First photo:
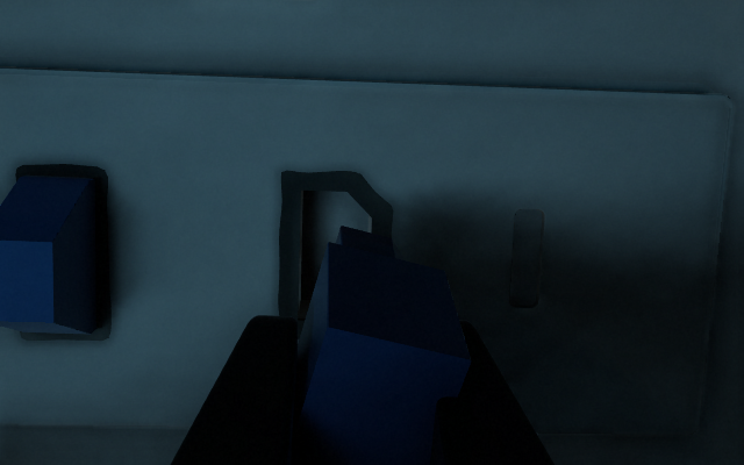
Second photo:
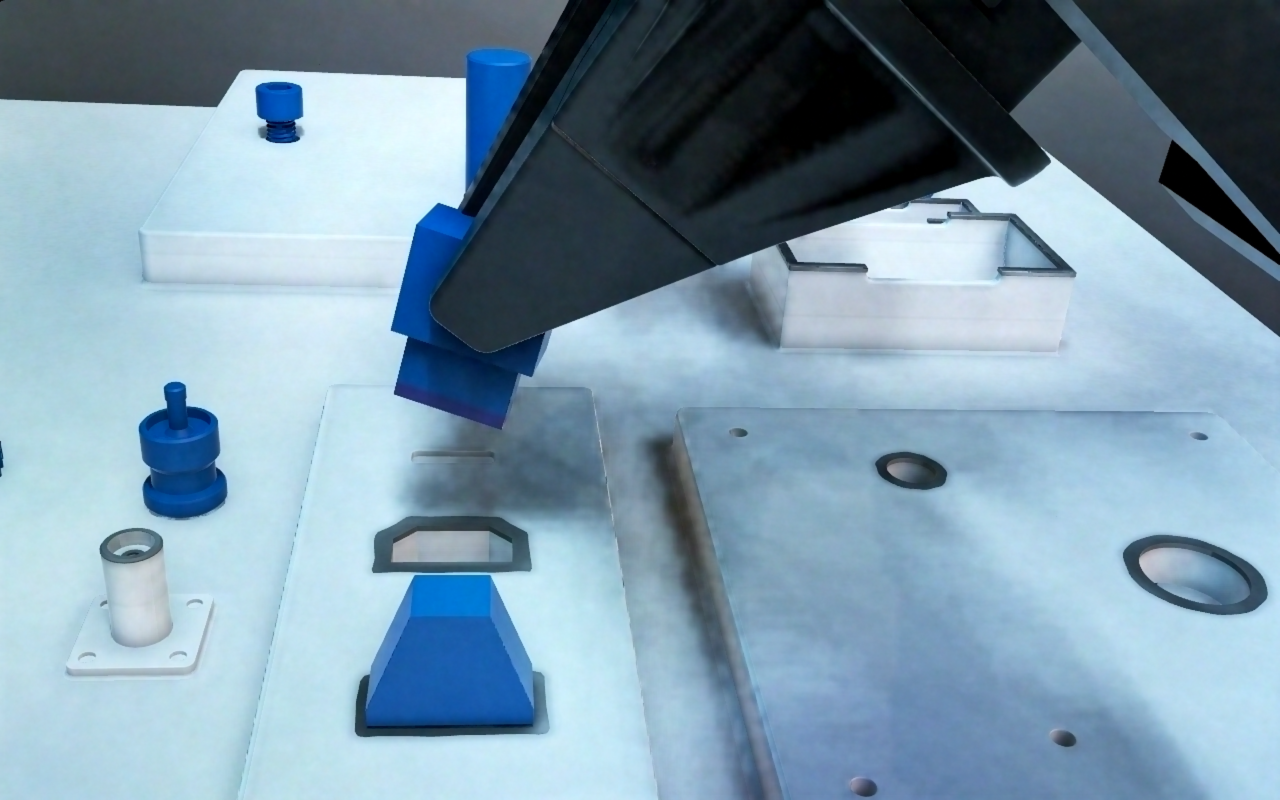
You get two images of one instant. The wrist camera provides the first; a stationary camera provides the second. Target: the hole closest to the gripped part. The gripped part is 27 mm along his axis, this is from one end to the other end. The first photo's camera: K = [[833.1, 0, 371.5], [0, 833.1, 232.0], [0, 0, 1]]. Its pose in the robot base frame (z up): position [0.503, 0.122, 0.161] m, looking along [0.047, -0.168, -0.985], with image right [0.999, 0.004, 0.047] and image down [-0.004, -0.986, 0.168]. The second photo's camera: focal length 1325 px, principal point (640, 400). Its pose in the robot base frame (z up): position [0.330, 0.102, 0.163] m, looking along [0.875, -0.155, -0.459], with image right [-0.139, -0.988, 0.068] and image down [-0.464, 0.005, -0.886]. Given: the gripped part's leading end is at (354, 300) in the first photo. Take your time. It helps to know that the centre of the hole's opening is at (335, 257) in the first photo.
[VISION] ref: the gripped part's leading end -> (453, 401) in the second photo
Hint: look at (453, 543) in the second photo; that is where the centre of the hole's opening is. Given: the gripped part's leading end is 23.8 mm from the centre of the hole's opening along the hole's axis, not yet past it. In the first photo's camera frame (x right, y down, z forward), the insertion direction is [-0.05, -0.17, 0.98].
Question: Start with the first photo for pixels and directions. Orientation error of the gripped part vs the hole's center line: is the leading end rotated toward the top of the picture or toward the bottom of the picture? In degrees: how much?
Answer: up, 13 degrees
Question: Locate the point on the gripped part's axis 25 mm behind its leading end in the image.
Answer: (362, 438)
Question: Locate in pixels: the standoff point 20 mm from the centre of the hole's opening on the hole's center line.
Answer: (335, 291)
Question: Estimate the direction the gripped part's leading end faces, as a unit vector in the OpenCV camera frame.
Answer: [-0.05, -0.39, 0.92]
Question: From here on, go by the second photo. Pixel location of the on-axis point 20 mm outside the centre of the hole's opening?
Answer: (453, 430)
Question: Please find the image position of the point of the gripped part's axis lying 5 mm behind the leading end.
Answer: (461, 372)
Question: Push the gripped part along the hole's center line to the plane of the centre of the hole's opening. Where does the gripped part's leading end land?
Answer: (453, 536)
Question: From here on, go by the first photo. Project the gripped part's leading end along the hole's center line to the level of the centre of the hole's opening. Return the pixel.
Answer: (350, 257)
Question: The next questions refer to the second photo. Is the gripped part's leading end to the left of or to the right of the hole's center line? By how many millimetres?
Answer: 0 mm
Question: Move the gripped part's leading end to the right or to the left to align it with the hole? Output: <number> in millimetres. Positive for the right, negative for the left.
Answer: 0
